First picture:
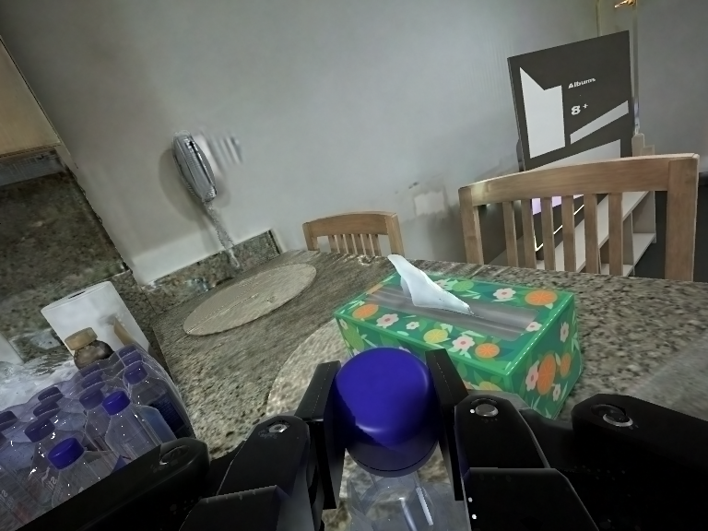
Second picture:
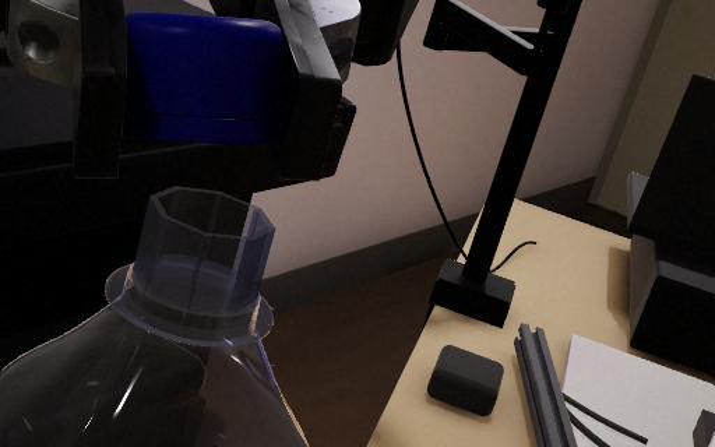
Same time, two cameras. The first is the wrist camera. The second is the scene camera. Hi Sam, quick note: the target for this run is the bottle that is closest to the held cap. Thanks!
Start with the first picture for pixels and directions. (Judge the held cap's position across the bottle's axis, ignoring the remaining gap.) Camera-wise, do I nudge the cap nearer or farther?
nearer
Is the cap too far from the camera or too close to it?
Too far from the camera, by 3.3 mm.
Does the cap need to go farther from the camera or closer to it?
Closer to the camera, by 3.3 mm.
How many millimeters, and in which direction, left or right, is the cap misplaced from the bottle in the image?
9.0 mm, right
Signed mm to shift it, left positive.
9.0 mm
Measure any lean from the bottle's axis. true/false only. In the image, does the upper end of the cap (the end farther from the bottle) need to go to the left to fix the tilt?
true
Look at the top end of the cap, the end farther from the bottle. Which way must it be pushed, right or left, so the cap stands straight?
Left
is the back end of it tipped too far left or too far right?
right
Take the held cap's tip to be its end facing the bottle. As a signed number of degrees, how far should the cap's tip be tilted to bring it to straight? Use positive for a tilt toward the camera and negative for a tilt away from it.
+16°
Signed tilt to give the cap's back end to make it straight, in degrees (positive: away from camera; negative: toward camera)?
+16°
